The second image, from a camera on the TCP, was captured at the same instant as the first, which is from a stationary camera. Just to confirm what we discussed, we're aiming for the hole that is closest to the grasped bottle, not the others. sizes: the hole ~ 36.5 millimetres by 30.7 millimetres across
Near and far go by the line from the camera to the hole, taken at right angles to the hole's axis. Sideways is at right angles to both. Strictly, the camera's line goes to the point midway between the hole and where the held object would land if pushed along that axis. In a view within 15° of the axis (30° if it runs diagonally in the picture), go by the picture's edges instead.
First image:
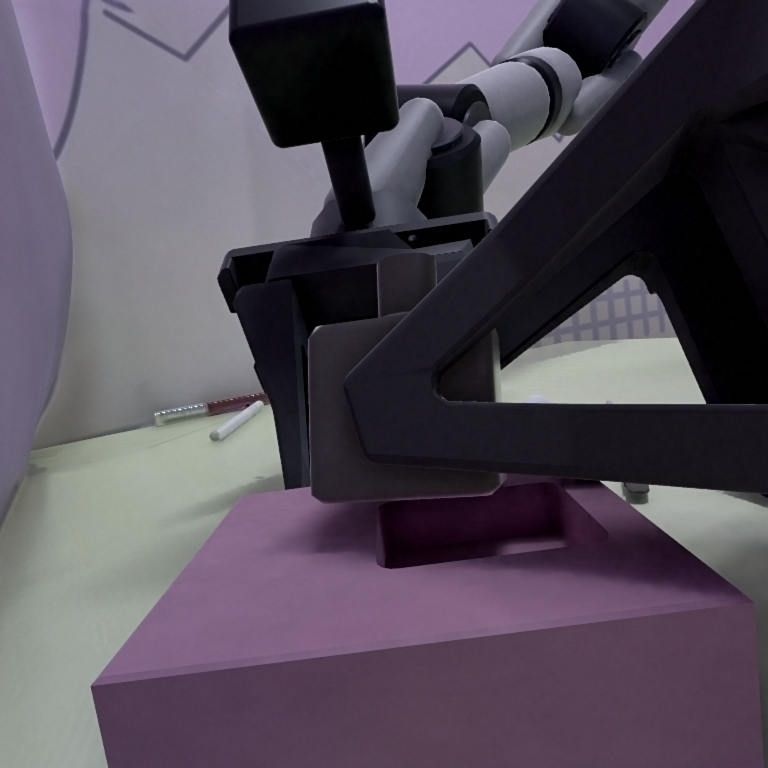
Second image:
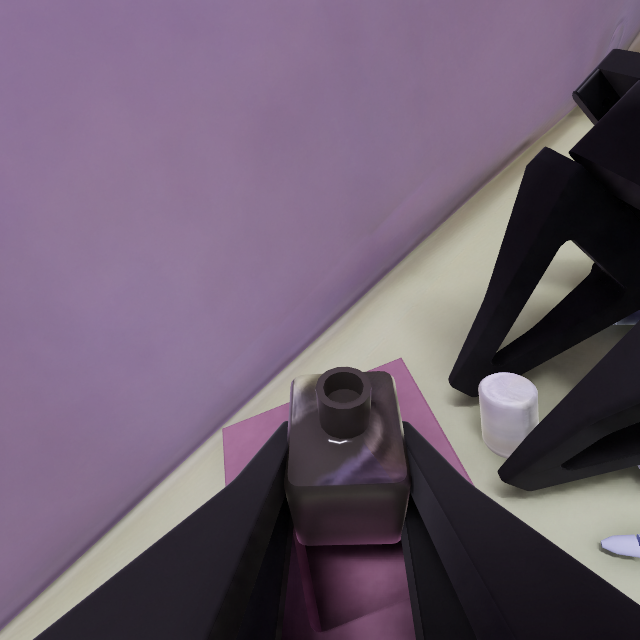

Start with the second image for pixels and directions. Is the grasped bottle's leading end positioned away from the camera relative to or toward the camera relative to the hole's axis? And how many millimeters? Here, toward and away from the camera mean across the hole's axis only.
away, 9.4 mm
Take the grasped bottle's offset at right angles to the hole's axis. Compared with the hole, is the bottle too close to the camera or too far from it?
Too far
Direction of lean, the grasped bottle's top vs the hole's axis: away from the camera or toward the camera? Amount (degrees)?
toward, 7.1 degrees
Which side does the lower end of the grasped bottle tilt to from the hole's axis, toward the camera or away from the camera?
away
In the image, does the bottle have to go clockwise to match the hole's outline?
No.
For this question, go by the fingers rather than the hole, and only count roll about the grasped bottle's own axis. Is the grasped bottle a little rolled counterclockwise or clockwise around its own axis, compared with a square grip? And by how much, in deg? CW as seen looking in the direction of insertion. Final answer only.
counterclockwise, 1.4 degrees
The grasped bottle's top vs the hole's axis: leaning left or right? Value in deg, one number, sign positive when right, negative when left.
13.9
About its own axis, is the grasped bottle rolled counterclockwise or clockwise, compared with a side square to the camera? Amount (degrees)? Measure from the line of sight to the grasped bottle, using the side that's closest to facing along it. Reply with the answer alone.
counterclockwise, 3.7 degrees
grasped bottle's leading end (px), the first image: (416, 494)
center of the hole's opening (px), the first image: (478, 519)
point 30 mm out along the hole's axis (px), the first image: (458, 351)
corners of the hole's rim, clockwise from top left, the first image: (377, 503), (555, 480), (616, 540), (374, 571)
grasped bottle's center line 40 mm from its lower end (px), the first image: (400, 282)
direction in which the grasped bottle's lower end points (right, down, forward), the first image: [0.07, 0.99, -0.14]
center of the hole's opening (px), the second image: (351, 534)
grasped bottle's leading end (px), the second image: (346, 485)
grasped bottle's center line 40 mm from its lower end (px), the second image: (348, 390)
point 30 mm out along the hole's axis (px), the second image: (317, 477)
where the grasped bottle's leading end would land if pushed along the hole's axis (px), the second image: (351, 494)
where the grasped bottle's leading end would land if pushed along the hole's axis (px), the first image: (419, 520)
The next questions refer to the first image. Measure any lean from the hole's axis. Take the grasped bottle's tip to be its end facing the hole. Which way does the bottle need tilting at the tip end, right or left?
Right
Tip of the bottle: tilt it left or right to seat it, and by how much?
Right by 2.7°
